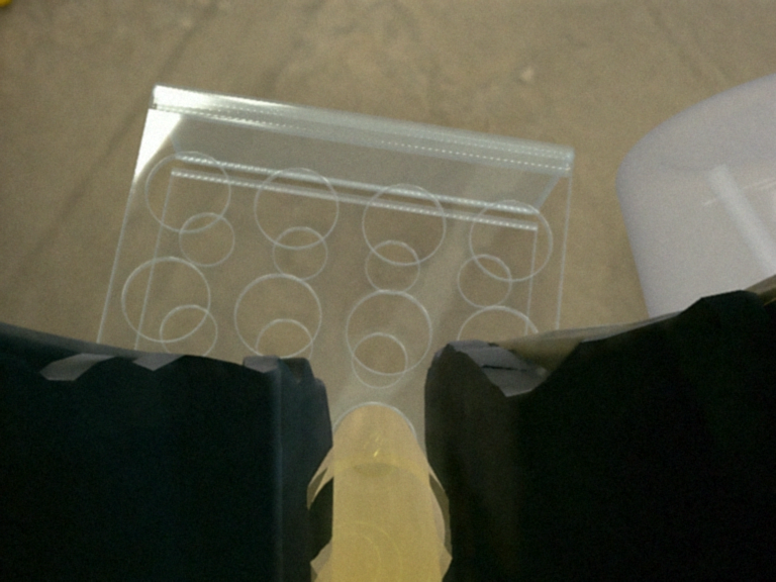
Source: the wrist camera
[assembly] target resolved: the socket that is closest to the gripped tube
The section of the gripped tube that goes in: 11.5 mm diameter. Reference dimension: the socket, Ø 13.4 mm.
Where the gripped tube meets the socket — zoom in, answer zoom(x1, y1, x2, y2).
zoom(270, 310, 510, 550)
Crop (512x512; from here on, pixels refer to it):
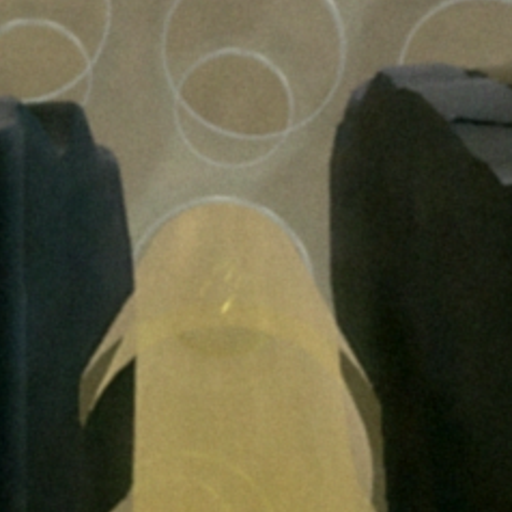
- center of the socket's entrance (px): x=220, y=291
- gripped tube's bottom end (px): x=221, y=278
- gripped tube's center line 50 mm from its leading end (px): x=222, y=375
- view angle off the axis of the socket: 6°
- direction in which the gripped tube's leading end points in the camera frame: [-0.02, 0.07, 1.00]
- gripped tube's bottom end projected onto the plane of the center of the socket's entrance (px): x=219, y=282
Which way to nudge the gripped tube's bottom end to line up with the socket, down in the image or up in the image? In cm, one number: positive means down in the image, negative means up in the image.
0.1
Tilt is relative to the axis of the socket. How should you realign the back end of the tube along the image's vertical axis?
Tilt it up
